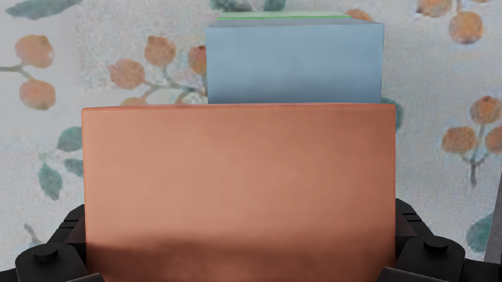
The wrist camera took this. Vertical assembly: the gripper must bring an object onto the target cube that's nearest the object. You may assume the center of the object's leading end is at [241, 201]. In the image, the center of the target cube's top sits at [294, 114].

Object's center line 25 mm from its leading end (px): [241, 216]
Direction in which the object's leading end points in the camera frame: [-0.03, -0.07, 1.00]
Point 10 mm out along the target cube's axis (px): [296, 119]

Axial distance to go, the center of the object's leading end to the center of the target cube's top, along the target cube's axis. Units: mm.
Unclear when looking along the axis: probably 16 to 38 mm. A look from the side would help.
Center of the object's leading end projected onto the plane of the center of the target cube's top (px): [242, 172]

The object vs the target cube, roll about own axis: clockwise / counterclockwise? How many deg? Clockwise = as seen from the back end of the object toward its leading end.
0°

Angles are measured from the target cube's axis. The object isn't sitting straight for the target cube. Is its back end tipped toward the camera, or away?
Toward

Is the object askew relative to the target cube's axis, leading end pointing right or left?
Left

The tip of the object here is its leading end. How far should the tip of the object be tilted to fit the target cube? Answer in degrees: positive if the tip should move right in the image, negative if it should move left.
+3°

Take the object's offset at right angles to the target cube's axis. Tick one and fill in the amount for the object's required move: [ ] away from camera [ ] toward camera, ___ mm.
Toward camera, 22.4 mm

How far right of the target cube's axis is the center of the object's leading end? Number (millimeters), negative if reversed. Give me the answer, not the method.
-23.7

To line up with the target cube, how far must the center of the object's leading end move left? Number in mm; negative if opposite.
-23.7
